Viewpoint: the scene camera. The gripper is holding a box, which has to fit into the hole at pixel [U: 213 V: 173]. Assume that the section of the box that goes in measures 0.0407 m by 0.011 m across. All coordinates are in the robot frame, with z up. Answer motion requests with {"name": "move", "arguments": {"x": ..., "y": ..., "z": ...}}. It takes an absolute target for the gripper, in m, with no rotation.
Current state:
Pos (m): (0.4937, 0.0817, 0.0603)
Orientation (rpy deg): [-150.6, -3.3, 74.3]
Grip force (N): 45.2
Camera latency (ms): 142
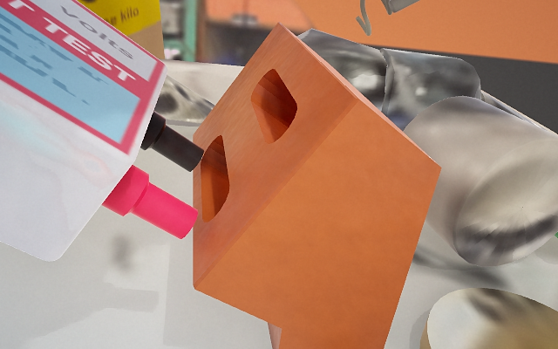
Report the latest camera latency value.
142 ms
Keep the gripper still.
{"name": "move", "arguments": {"x": 0.4937, "y": 0.0817, "z": 0.0603}}
